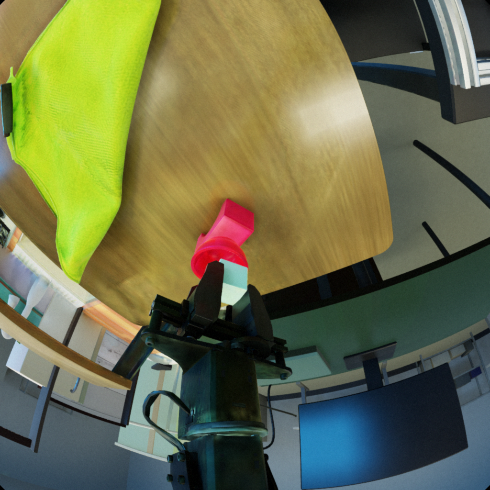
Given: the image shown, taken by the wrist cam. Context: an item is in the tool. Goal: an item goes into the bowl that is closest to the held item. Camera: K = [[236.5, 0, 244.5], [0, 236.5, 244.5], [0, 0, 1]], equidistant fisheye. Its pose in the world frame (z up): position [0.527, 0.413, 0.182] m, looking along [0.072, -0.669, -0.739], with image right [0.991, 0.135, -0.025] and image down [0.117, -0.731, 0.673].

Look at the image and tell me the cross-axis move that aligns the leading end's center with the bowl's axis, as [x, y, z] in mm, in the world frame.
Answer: [-8.0, 0.0, 0.0]

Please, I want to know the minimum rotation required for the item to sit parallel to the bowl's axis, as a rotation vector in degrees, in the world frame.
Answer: [1, 0, 0]

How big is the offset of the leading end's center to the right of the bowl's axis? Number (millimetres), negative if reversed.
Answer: 8.0

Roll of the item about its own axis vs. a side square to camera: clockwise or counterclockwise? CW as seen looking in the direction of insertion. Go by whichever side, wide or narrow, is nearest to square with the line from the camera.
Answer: Clockwise

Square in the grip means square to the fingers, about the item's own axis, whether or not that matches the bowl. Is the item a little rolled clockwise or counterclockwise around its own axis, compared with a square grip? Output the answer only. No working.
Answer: Counterclockwise

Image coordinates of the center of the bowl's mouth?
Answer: (219, 268)

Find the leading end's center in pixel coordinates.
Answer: (228, 271)

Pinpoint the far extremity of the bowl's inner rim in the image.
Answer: (217, 284)

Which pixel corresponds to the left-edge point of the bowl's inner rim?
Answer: (193, 265)

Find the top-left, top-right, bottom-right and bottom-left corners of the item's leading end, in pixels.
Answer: (220, 257), (248, 267), (235, 284), (210, 275)

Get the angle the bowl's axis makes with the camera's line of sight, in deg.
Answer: 48°

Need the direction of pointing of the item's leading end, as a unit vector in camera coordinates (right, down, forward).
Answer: [0.02, -0.66, 0.75]

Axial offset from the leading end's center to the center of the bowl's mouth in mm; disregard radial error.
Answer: 2.5 mm

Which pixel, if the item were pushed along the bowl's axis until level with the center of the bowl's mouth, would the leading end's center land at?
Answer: (229, 269)

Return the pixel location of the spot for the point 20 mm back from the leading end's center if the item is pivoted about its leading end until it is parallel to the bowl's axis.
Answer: (226, 291)
